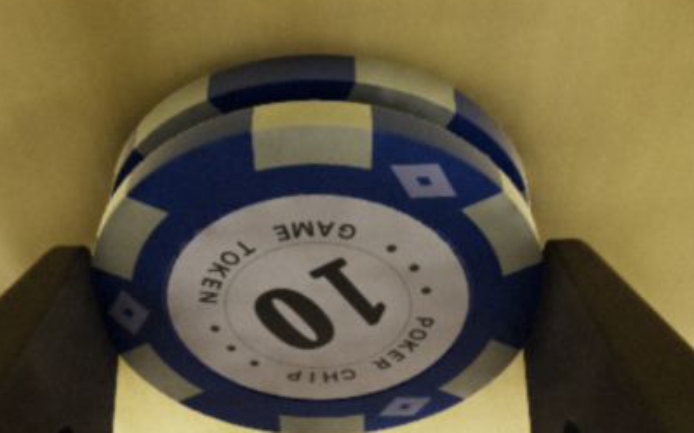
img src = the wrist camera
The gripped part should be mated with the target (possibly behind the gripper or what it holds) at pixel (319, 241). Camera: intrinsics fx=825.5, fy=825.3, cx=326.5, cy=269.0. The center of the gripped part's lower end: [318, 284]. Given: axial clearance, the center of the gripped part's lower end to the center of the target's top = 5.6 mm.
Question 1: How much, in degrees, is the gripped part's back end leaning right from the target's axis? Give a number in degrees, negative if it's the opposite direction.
0
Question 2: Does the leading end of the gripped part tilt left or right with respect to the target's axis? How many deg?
0 deg
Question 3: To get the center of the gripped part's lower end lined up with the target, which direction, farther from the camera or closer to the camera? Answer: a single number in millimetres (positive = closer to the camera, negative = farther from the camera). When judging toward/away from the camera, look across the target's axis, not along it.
-0.7
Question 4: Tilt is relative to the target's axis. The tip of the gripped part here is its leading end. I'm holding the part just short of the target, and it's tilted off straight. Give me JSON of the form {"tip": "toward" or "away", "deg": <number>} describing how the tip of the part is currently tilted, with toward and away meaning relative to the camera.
{"tip": "away", "deg": 8}
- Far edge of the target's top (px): [318, 350]
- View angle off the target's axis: 51 deg
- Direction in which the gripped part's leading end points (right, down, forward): [0.00, -0.71, 0.71]
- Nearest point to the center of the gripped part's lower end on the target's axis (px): [319, 288]
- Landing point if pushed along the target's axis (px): [319, 236]
